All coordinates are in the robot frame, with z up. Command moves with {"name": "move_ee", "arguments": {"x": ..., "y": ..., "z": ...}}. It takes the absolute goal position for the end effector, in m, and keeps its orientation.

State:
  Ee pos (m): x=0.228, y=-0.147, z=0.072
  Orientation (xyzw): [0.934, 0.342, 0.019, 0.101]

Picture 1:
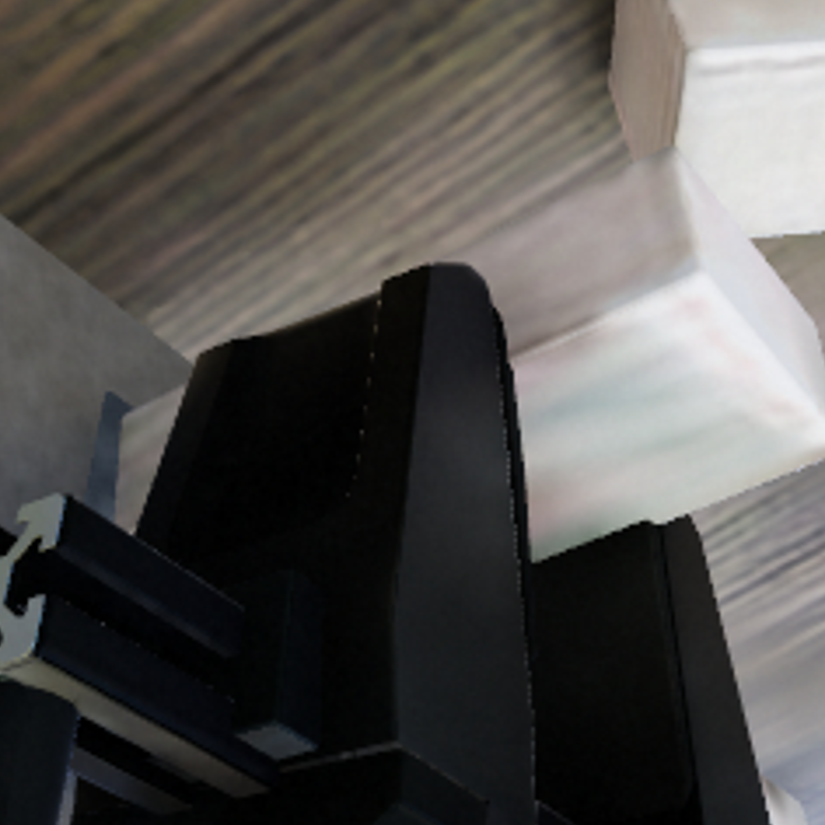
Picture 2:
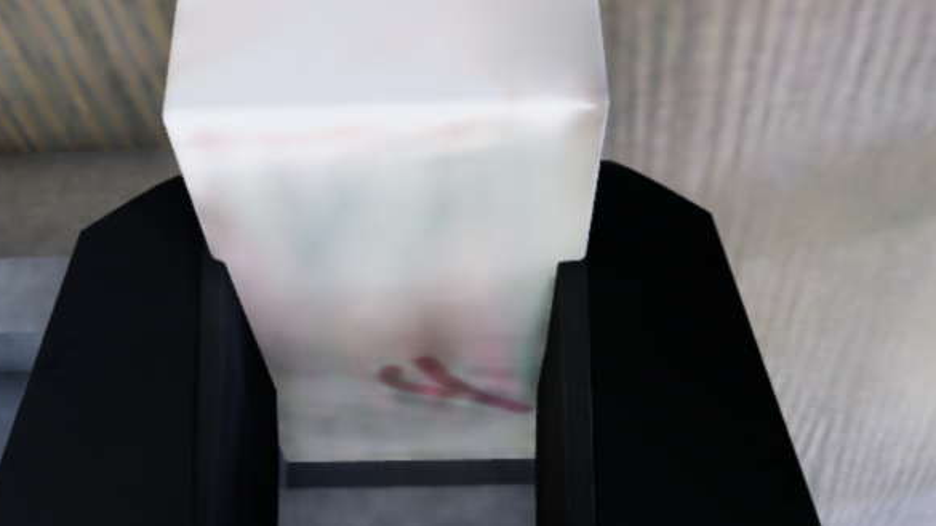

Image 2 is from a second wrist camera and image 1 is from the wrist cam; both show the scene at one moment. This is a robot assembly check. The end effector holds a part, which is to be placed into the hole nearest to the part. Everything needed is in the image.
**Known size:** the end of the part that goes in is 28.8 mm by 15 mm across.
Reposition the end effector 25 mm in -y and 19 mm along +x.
{"name": "move_ee", "arguments": {"x": 0.247, "y": -0.172, "z": 0.072}}
